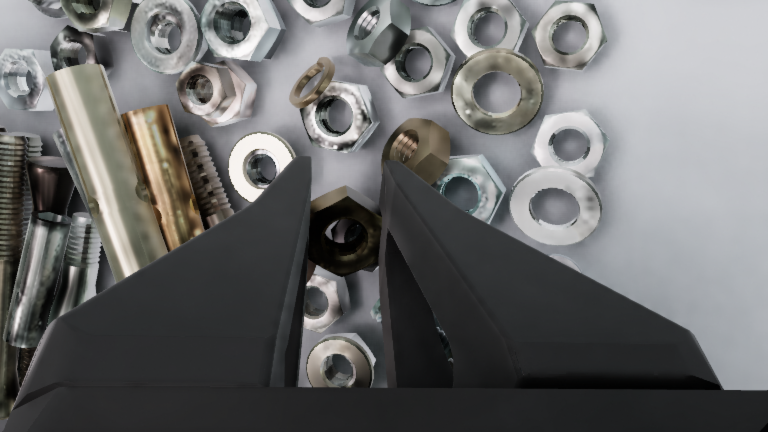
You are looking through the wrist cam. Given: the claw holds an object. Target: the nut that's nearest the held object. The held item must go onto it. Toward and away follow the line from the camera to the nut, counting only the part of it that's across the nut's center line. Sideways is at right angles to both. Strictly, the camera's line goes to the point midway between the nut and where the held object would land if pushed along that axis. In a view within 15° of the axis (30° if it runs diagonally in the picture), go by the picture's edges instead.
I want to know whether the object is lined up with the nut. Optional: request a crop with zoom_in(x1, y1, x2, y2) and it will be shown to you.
zoom_in(260, 120, 440, 300)
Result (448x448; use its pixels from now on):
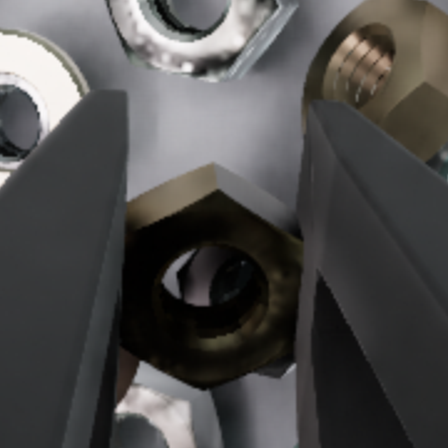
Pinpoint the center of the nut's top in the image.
(252, 298)
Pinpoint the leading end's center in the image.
(205, 258)
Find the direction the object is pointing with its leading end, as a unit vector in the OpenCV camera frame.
[-0.11, -0.39, 0.91]
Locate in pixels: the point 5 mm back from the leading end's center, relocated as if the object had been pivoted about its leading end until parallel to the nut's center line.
(183, 269)
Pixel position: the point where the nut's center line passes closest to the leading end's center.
(228, 313)
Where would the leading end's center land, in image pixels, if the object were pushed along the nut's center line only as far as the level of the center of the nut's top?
(230, 246)
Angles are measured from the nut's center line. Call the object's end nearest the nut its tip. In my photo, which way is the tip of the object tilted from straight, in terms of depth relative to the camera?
Away from the camera
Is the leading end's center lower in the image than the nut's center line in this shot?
no
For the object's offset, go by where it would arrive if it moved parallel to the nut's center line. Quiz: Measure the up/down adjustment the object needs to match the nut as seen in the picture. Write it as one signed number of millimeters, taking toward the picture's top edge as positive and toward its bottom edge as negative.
-4.7 mm
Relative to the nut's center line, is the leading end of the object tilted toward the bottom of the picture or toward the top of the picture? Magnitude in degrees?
23° up
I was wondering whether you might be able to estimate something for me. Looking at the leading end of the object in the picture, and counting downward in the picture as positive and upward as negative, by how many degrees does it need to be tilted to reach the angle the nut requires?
+23°
